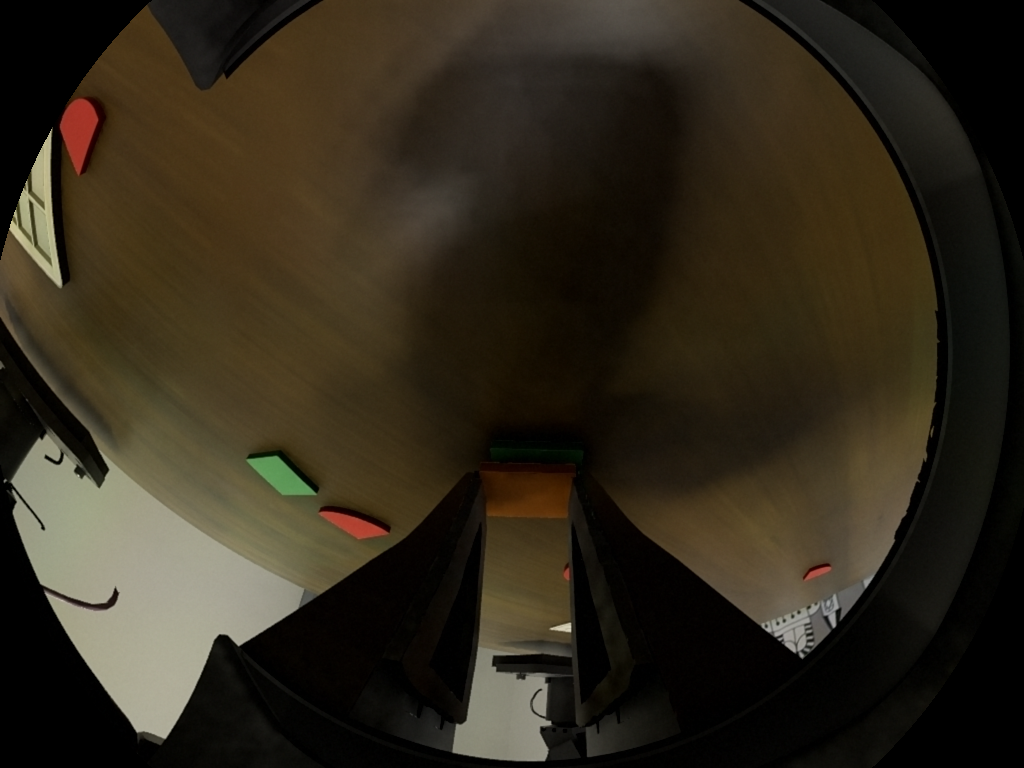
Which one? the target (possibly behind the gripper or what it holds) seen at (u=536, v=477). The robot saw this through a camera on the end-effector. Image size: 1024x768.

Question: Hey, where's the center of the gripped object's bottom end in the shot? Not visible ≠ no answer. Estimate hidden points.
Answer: [527, 487]

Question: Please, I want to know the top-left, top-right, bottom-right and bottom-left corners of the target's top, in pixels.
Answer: [489, 448], [584, 451], [575, 499], [497, 497]

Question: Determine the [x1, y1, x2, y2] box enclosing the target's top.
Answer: [489, 448, 584, 499]

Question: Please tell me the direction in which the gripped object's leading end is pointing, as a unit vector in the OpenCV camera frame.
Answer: [0.06, -0.67, 0.74]

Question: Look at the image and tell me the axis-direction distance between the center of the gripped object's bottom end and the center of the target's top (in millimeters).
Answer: 3.2

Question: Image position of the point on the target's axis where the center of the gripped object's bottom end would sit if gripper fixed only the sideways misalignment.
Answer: [536, 486]

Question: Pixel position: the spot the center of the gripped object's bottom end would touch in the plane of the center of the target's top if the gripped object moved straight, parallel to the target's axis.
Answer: [528, 478]

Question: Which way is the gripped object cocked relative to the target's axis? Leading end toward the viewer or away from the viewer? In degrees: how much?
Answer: 1.3 degrees toward

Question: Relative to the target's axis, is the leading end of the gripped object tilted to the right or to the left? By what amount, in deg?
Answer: 1.5 degrees left

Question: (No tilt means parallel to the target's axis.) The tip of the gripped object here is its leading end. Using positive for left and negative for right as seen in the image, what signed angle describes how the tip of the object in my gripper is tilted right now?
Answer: 1.5°

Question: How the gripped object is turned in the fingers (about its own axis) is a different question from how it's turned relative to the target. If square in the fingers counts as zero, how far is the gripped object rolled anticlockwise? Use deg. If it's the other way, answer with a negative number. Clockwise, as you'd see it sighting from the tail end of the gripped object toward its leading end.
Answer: -0.4

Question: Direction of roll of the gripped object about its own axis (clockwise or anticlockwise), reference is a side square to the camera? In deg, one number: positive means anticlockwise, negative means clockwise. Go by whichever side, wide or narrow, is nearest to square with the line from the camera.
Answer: 0.9

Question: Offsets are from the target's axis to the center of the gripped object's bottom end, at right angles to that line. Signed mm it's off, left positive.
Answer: 2.4 mm
